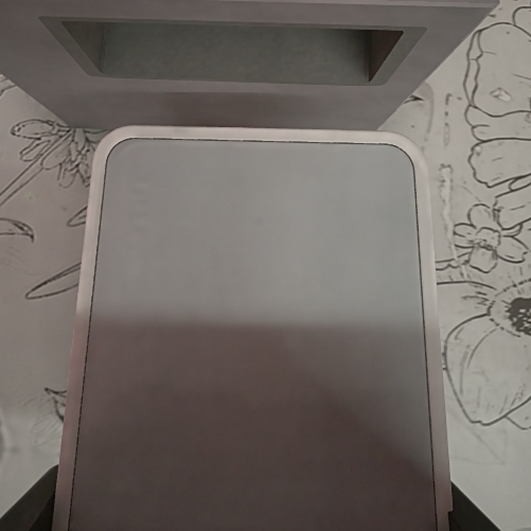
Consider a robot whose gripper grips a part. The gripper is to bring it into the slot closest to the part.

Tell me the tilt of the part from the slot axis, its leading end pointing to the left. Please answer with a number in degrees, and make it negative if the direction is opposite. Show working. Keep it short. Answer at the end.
Leading end at [258, 144]
50 mm back along its center line: [253, 382]
If it were straight, that would be at [248, 377]
The difference has a component of 3.8 px to the right
At about 4.91 px/mm, that's 3.8 / 4.91 = 0.8 mm
Its tail end leans asin(0.8 / 50) = 1° that way, so its leading end points to the left
=> 1

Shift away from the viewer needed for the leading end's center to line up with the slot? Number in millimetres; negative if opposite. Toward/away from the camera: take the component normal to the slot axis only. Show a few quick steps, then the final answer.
Leading end at [258, 144], slot at [232, 56]
Gap along the axis ≈ 21.4 mm
Pushed straight in, it lands at [261, 56]
Its miss has a component of 0.6 px toward the viewer
Scale that way ≈ 2.0 px/mm
Offset = 0.6 / 2.0 = 0.3 mm
=> 0.3

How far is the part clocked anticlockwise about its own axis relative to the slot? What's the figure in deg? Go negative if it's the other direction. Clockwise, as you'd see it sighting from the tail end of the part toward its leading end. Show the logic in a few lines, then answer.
Across its leading end, its midline runs from [125, 141] to [392, 148]
Matched to the slot, that would run from [125, 142] to [392, 147]
So it's rolled about 0°
=> 0

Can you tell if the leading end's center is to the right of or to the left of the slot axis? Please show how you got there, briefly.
Leading end at [258, 144], slot at [232, 56]
Gap along the axis ≈ 21.4 mm
Pushed straight in, it lands at [261, 56]
Its miss has a component of 29.1 px to the right
Scale that way ≈ 4.26 px/mm
Offset = 29.1 / 4.26 = 6.8 mm
=> Right

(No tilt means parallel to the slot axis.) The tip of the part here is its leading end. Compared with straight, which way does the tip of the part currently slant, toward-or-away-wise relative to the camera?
Away from the camera

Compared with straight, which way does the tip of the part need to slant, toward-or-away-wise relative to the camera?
Toward the camera
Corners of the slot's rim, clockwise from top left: [59, 20], [405, 30], [369, 84], [102, 75]
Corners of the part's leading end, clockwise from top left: [111, 123], [410, 130], [378, 162], [137, 156]
